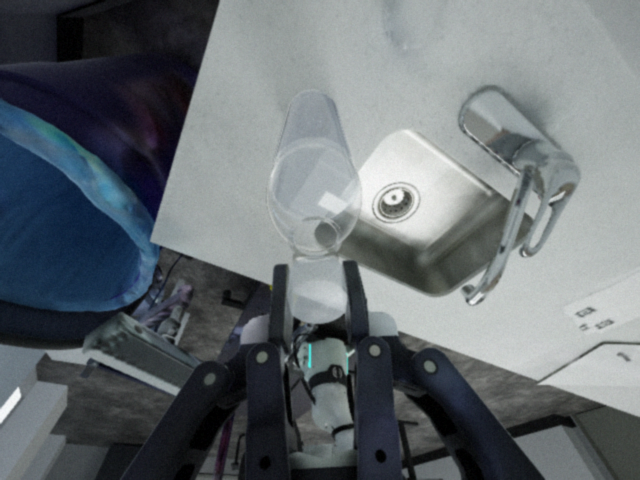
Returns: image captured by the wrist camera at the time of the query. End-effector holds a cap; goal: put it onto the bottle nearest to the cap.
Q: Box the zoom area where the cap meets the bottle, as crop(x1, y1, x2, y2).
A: crop(240, 180, 400, 340)
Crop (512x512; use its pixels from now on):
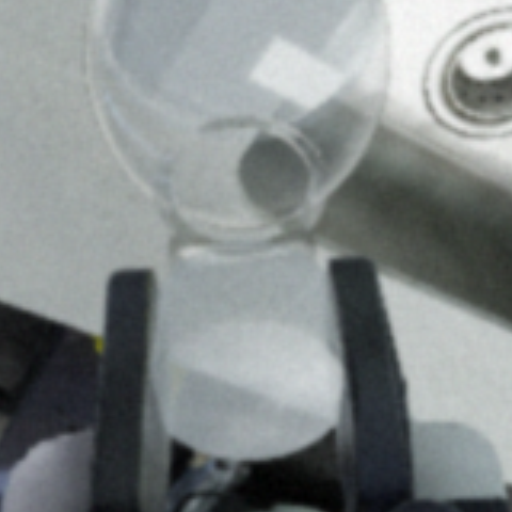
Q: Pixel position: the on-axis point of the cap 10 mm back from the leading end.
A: [248, 357]
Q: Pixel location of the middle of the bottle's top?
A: [240, 194]
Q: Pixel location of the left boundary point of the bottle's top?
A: [152, 196]
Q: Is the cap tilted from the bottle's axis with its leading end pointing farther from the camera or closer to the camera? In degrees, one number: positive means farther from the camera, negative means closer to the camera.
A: 7
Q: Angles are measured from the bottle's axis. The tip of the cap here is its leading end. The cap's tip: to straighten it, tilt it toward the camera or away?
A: Toward, by 7°.
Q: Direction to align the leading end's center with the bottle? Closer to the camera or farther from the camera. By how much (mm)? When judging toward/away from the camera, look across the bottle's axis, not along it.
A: 0 mm
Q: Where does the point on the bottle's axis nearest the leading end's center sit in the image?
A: [243, 312]
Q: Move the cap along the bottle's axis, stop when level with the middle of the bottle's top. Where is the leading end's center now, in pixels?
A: [243, 195]
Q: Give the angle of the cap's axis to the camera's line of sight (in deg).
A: 41
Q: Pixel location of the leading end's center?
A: [247, 313]
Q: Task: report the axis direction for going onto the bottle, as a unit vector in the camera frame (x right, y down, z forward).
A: [-0.03, -0.64, 0.77]
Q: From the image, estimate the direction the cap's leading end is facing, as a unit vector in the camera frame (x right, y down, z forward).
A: [-0.03, -0.54, 0.84]
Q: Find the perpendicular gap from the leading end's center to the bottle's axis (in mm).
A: 1
